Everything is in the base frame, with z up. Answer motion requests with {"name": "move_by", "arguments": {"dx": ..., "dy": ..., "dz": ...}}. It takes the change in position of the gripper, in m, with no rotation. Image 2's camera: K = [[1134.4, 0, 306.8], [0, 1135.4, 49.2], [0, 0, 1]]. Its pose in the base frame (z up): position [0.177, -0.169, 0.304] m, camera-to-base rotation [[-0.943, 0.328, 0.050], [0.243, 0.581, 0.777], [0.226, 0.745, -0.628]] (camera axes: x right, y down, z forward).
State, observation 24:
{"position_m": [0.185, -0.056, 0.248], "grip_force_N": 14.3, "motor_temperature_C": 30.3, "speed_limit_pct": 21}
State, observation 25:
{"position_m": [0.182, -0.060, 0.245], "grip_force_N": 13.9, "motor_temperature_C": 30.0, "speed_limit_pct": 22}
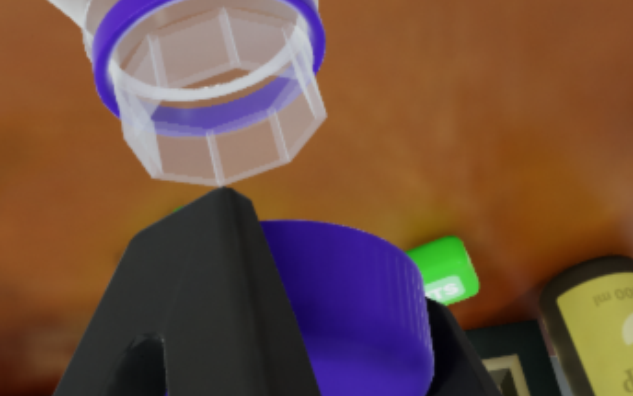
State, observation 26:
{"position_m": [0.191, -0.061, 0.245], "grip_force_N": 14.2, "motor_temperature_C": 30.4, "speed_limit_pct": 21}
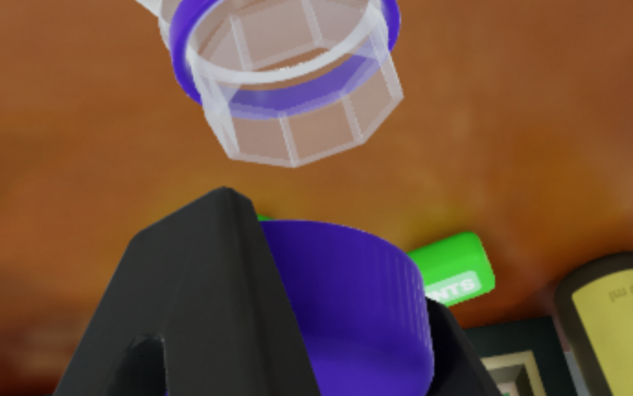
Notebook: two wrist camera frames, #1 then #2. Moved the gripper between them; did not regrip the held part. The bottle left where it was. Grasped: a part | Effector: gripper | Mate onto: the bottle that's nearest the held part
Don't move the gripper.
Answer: {"name": "move_by", "arguments": {"dx": 0.000, "dy": 0.000, "dz": 0.000}}
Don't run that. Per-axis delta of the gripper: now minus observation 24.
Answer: [0.006, -0.005, -0.003]
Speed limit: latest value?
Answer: 21%
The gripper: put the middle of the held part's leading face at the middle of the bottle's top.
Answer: {"name": "move_by", "arguments": {"dx": -0.008, "dy": 0.001, "dz": -0.023}}
